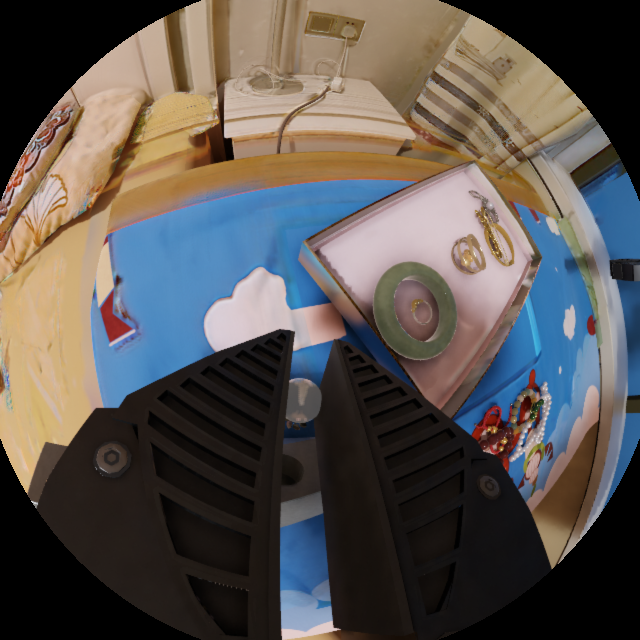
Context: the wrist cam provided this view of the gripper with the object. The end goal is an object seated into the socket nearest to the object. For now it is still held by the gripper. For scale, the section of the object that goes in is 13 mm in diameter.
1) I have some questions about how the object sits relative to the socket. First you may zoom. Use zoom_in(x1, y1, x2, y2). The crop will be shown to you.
zoom_in(200, 360, 370, 530)
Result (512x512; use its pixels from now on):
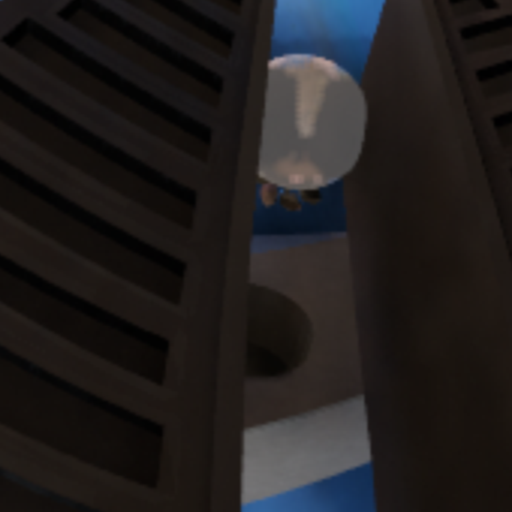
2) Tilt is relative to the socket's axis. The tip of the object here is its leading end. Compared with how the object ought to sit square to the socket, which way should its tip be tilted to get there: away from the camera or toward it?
Toward it
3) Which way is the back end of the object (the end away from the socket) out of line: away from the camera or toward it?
Toward it
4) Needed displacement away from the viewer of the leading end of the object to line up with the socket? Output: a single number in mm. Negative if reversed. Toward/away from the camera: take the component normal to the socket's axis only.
0
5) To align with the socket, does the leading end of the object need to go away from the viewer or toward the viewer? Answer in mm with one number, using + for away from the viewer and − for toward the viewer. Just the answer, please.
0
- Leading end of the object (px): (283, 201)
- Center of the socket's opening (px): (249, 327)
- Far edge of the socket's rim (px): (259, 284)
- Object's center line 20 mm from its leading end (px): (308, 89)
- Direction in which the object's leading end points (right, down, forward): [-0.19, 0.84, 0.50]
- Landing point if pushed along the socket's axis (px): (252, 329)
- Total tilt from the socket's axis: 20 deg
